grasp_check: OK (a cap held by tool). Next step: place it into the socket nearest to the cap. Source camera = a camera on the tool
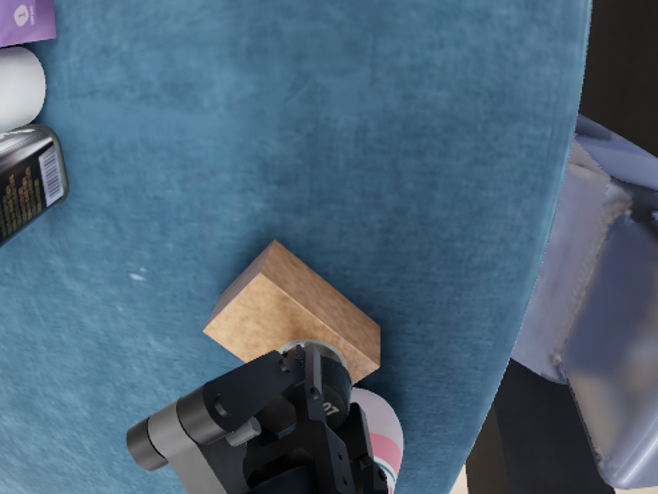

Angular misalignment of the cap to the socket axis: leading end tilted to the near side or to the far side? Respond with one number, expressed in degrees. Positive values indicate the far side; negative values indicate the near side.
9
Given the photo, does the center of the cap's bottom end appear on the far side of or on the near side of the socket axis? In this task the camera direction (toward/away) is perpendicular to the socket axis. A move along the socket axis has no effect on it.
near side
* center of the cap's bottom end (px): (318,383)
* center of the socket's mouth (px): (310,366)
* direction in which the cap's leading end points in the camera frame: [0.15, -0.41, 0.90]
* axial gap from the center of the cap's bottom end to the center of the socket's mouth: 20 mm
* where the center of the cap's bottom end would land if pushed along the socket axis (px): (323,354)
